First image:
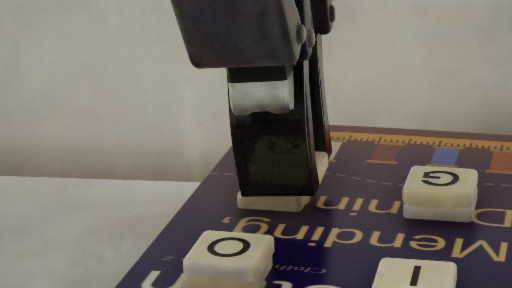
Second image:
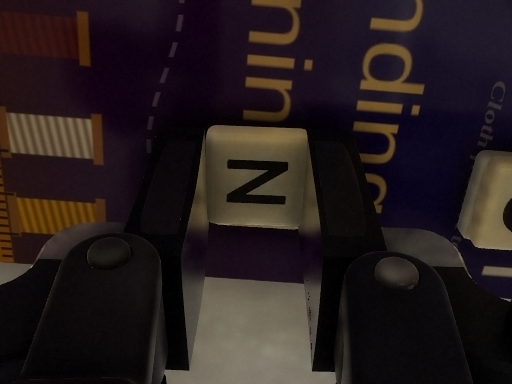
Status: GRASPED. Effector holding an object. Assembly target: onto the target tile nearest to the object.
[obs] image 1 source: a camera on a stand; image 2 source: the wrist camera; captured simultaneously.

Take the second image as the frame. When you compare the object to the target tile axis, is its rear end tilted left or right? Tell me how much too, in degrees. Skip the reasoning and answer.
0°
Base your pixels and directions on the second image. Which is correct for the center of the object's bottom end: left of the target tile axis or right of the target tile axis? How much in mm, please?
Left, 0.6 mm
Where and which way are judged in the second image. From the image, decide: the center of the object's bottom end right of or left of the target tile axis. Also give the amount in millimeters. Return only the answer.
Left, 0.6 mm
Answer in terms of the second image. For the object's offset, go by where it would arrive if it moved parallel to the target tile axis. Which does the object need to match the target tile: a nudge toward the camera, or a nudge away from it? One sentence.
It needs a nudge away from the camera.
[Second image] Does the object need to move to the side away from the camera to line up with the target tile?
Yes
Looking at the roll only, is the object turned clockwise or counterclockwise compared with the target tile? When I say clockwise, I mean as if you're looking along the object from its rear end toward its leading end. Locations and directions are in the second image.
Counterclockwise
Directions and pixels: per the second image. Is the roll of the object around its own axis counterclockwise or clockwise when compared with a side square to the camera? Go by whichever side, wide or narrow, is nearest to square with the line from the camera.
Clockwise
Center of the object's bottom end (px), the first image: x=291, y=175
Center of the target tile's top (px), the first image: x=275, y=184
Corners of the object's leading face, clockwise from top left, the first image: x=266, y=162, x=329, y=164, x=318, y=188, x=252, y=186
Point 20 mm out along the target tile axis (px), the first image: x=273, y=119
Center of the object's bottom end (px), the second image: x=256, y=172
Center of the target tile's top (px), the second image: x=259, y=188
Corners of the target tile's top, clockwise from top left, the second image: x=213, y=140, x=313, y=147, x=302, y=232, x=209, y=226
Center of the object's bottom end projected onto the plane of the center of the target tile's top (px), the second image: x=256, y=166
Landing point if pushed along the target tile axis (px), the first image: x=291, y=183
